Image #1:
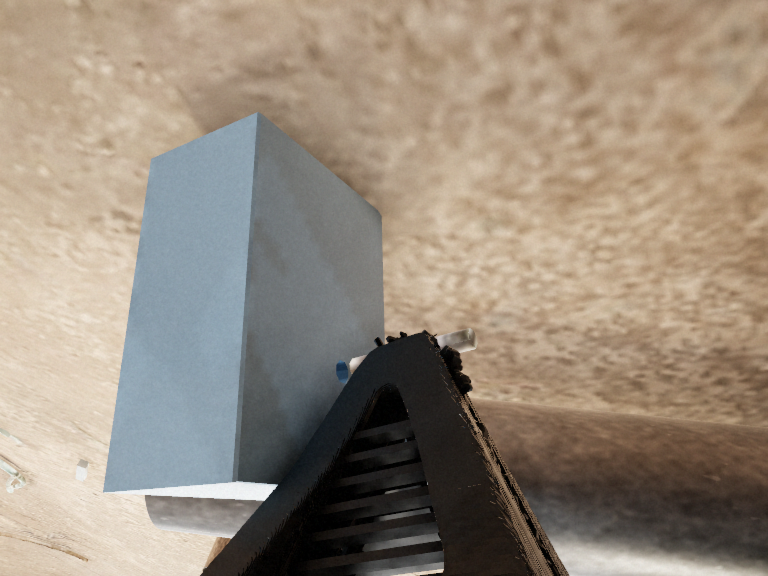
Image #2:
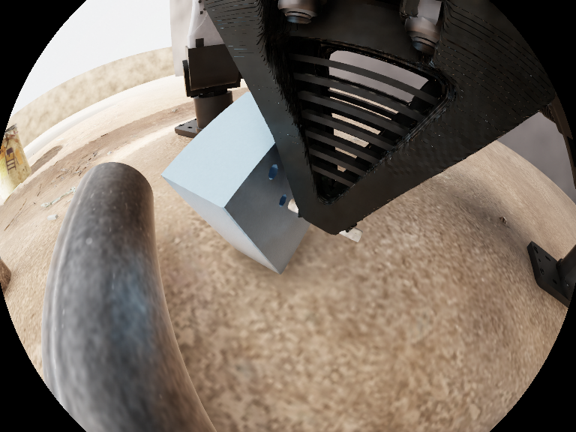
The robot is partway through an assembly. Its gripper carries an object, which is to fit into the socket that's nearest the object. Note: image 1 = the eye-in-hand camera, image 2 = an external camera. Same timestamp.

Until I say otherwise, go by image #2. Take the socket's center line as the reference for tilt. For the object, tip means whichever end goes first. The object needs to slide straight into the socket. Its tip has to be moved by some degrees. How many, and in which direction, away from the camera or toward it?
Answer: 3.6 degrees, away from the camera.

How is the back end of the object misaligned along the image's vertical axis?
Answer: Tilted down
